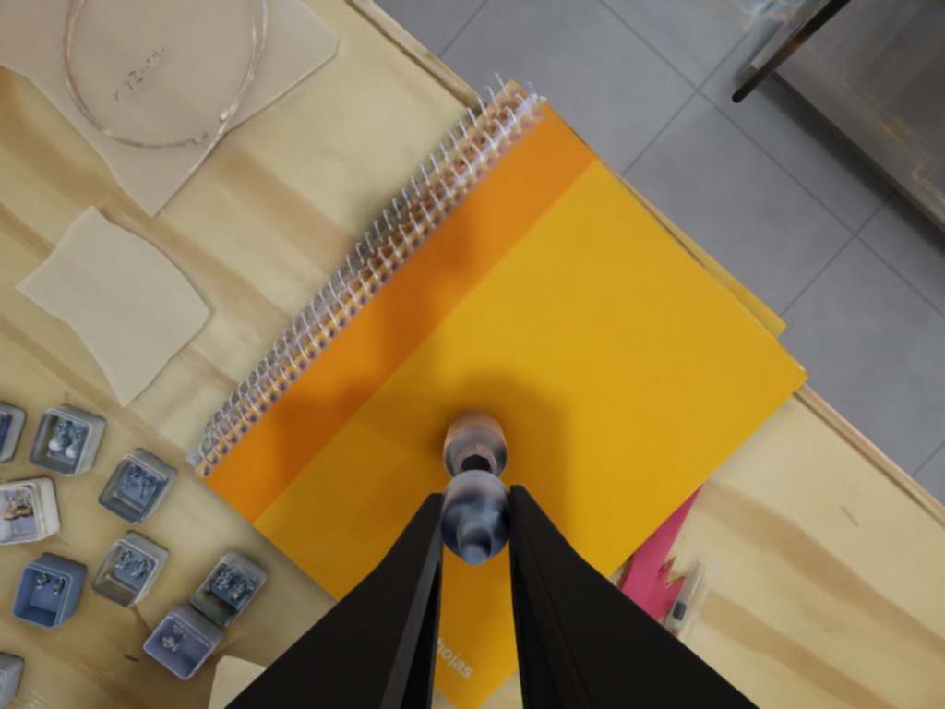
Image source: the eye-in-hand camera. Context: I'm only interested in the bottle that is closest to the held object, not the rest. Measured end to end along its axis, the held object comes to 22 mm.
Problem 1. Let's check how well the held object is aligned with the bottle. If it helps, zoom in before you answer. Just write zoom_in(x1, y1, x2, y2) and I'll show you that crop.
zoom_in(400, 400, 560, 560)
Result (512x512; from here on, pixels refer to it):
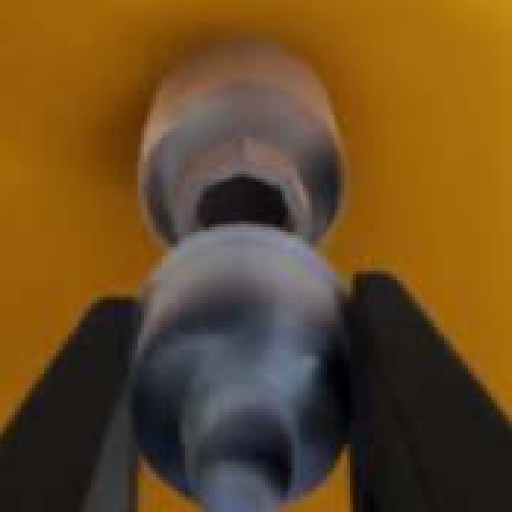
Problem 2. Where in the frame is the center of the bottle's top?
(242, 225)
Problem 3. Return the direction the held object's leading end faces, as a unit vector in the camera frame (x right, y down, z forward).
[0.02, -0.13, 0.99]
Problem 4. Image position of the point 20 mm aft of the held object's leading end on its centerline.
(242, 472)
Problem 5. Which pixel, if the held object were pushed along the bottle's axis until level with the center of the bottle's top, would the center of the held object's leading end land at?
(247, 229)
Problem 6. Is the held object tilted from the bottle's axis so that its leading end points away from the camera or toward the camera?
toward
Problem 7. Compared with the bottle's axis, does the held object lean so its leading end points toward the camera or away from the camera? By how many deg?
toward, 4.5°
